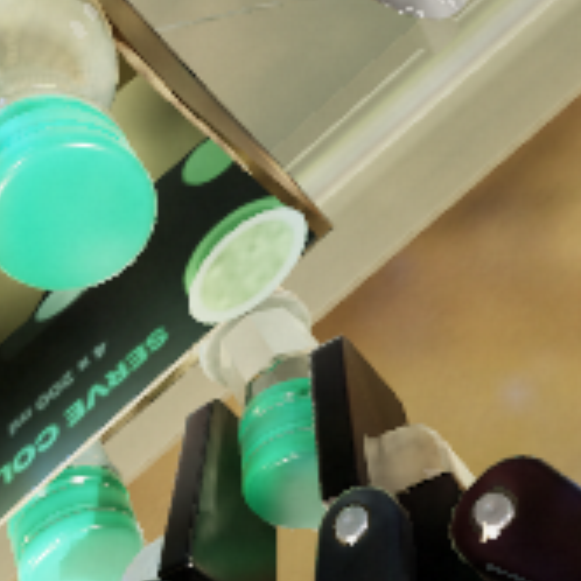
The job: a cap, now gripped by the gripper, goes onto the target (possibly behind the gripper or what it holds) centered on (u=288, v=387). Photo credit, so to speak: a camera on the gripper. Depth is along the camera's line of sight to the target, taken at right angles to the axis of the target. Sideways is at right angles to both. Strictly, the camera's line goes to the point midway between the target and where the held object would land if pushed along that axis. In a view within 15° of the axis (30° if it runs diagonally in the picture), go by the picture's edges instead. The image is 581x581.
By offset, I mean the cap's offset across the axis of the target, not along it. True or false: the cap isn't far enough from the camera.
False
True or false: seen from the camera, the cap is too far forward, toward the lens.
False
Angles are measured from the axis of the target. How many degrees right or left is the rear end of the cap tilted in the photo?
21° left.
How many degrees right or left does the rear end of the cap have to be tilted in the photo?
21° right.
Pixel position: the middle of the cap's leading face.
(303, 420)
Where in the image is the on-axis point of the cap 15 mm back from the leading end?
(311, 485)
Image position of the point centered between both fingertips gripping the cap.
(291, 404)
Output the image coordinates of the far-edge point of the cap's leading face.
(325, 455)
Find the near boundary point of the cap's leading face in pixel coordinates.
(279, 380)
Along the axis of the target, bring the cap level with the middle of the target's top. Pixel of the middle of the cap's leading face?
(288, 397)
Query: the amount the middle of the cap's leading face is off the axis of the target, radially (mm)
3 mm
